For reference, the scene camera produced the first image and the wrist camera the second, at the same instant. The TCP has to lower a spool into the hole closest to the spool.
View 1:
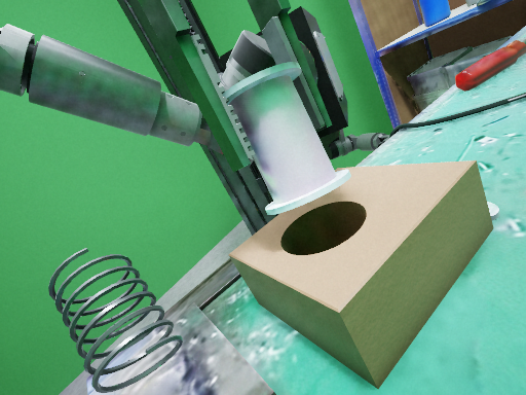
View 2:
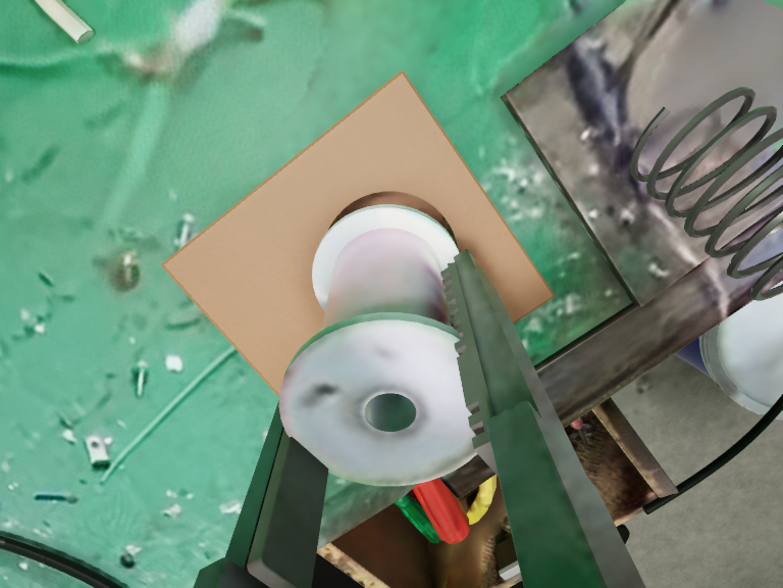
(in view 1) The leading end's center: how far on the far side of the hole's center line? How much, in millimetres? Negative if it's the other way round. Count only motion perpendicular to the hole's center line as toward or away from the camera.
+0.2

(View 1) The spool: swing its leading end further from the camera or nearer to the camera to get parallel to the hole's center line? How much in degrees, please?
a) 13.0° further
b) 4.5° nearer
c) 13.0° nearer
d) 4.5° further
a

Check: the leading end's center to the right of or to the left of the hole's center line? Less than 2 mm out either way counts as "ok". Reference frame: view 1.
ok

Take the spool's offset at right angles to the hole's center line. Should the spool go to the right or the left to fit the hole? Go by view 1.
It should go to the left.

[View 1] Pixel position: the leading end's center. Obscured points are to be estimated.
(307,194)

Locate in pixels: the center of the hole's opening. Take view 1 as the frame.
(321,225)

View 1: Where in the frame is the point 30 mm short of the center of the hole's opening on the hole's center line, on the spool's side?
(295,171)

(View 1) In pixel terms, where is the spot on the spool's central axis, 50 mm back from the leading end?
(260,94)

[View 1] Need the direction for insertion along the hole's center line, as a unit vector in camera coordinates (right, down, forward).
[0.45, 0.84, 0.31]

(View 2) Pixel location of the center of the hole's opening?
(390,260)

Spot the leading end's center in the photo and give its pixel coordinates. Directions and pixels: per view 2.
(387,275)

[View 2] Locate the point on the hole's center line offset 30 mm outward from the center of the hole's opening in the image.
(389,286)

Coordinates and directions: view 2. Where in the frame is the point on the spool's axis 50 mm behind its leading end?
(387,394)

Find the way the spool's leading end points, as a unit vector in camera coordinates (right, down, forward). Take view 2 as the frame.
[-0.01, -0.49, 0.87]

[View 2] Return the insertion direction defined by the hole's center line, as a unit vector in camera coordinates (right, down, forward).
[0.00, -0.28, 0.96]

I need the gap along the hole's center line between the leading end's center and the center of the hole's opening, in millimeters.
17.6 mm

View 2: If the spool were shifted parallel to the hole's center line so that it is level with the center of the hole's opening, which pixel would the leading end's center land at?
(388,261)

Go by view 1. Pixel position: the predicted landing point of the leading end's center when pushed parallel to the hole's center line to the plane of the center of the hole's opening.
(322,225)

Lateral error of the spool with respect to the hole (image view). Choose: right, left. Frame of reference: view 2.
Left

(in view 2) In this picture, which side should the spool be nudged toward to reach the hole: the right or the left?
It should be nudged toward the right.
